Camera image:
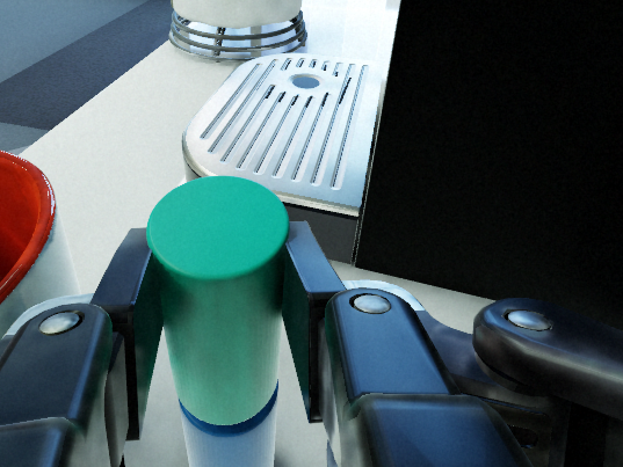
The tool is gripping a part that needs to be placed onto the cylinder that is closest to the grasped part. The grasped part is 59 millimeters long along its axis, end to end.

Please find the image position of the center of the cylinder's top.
(227, 379)
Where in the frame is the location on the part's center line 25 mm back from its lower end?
(223, 316)
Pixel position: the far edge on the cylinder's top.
(225, 332)
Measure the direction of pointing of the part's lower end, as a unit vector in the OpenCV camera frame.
[-0.01, 0.82, 0.57]
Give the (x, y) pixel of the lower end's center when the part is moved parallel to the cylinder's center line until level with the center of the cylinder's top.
(227, 382)
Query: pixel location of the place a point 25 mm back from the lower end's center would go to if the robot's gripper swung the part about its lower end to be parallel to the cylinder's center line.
(222, 312)
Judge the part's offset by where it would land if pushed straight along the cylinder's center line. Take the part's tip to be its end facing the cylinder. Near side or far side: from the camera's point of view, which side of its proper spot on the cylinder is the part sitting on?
Near side
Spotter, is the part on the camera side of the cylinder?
Yes
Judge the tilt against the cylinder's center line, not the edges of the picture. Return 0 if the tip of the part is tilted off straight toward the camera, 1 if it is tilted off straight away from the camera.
1
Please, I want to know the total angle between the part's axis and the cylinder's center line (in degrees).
2
